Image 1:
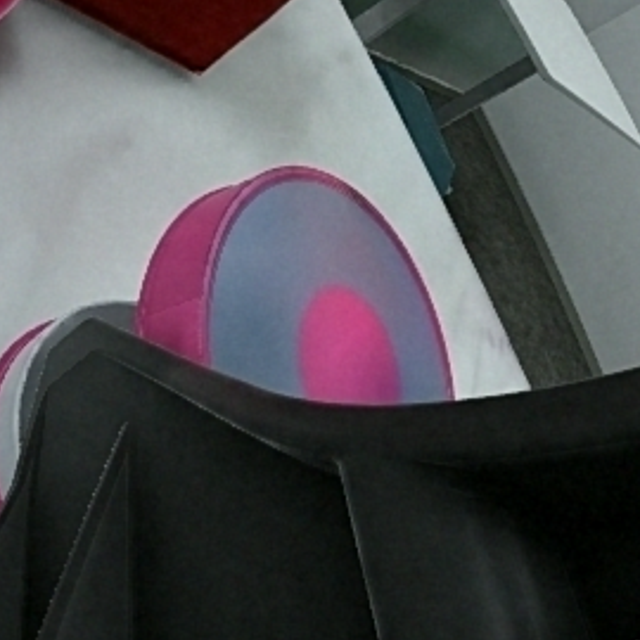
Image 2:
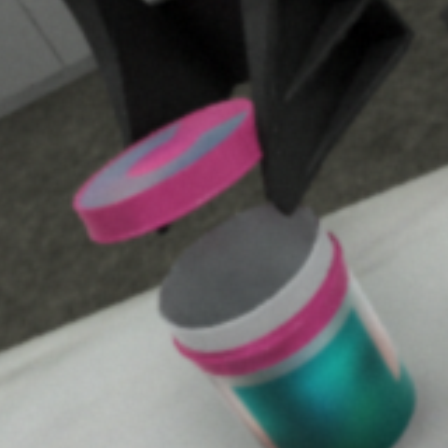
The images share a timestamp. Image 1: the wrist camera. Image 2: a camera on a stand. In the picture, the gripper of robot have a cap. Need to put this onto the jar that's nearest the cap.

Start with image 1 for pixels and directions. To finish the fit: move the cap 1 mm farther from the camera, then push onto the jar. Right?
Not yet. That move goes the wrong way. Swing the cap's tail end 9.7 degrees up in the image, pivoting on its leading end. Move the cap 1 mm closer to the camera. Then slide it straight on.
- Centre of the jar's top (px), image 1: (160, 447)
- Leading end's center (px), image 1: (297, 383)
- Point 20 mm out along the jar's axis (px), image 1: (222, 418)
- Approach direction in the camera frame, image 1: [-0.75, 0.38, 0.54]
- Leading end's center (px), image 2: (180, 183)
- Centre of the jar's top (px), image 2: (236, 263)
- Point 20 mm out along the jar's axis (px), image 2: (209, 223)
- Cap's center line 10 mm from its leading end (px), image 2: (166, 159)
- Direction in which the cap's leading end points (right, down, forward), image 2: [0.48, 0.82, 0.32]
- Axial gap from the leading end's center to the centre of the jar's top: 39 mm
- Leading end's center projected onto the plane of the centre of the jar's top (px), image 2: (234, 263)
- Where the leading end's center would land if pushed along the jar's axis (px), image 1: (163, 446)

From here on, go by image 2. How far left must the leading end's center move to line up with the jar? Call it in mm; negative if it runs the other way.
-1
